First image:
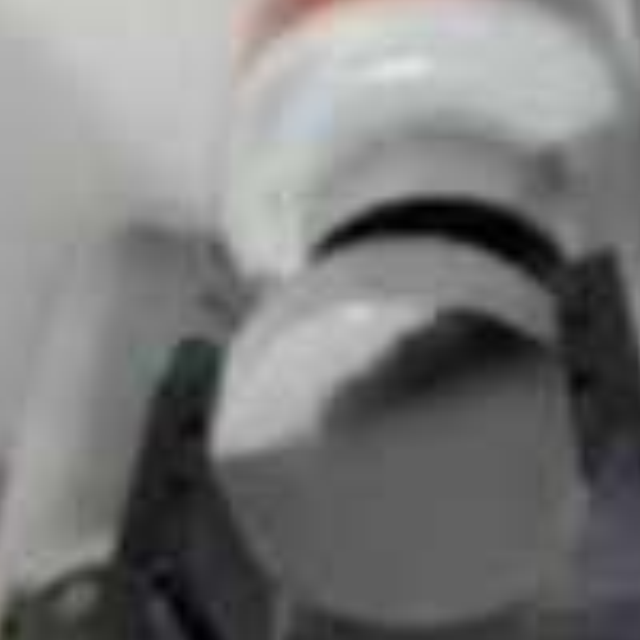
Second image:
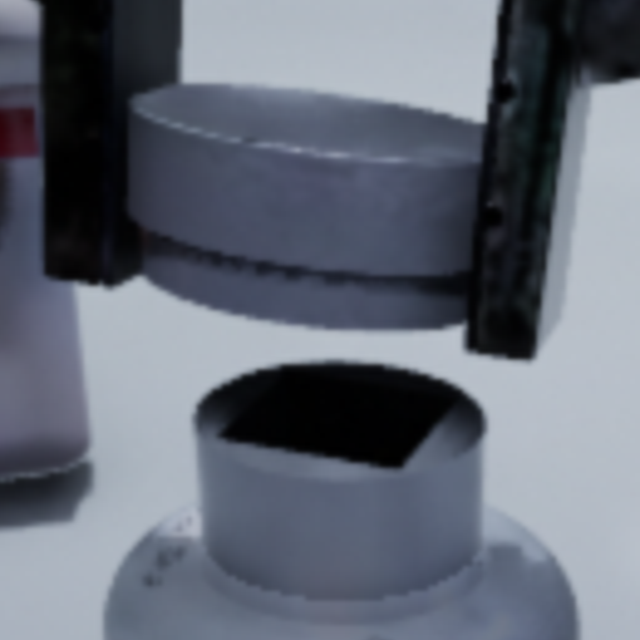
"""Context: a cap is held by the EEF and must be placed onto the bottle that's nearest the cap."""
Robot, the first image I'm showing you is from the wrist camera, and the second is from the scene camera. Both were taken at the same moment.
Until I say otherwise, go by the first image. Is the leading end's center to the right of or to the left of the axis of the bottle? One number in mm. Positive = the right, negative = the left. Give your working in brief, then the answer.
Leading end at x=410, y=388, bottle at x=438, y=313
Gap along the axis ≈ 13.8 mm
Pushed straight on, it lands at x=411, y=310
Its miss has a component of 27.0 px to the left
Scale that way ≈ 8.95 px/mm
Offset = 27.0 / 8.95 = 3.0 mm
Final answer: -3.0
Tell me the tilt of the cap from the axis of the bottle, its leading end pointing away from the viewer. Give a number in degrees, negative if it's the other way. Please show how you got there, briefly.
If it were straight, the cap would be seen about 40° from end-on
It's seen about 32° from end-on
Its tail end leans 40 - 32 = 8° toward the viewer, so its leading end points away from the viewer
Final answer: 8
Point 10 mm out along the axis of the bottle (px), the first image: x=438, y=368
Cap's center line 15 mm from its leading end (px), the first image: x=409, y=466
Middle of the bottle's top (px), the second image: x=340, y=416
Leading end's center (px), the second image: x=316, y=285
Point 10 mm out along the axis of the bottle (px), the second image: x=339, y=327
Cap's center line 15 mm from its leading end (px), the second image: x=325, y=134
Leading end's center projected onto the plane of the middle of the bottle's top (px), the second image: x=319, y=409
